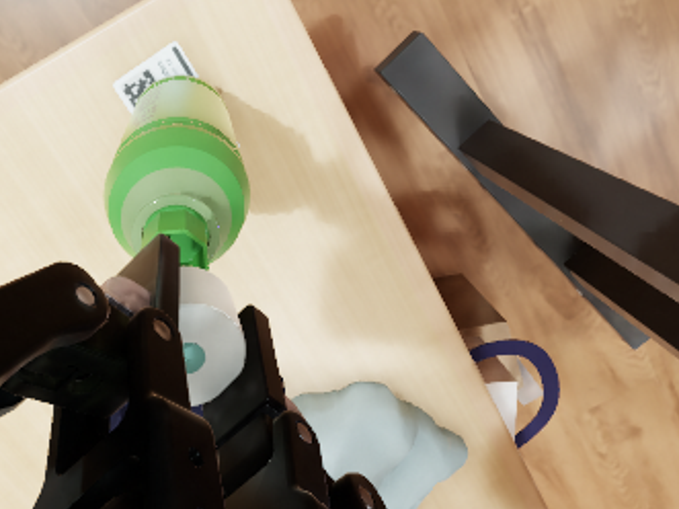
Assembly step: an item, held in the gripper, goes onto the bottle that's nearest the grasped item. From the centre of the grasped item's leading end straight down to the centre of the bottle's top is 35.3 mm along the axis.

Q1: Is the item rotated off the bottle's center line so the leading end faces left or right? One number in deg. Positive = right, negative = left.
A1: -5
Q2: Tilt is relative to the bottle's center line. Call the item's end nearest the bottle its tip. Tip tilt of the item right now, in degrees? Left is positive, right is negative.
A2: +5°
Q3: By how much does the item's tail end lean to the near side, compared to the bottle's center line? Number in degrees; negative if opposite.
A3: 1
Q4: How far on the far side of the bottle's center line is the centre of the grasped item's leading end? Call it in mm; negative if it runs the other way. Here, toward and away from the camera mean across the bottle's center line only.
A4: -2
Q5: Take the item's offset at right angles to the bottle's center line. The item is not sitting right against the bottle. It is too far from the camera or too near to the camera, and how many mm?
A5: Too near to the camera, by 2 mm.
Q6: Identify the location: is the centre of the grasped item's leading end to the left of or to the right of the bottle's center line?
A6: Right
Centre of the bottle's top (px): (174, 260)
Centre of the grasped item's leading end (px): (181, 312)
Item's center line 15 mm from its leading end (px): (185, 344)
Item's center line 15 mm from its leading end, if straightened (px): (181, 345)
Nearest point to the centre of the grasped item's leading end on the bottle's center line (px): (172, 320)
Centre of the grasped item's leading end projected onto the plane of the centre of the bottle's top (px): (182, 254)
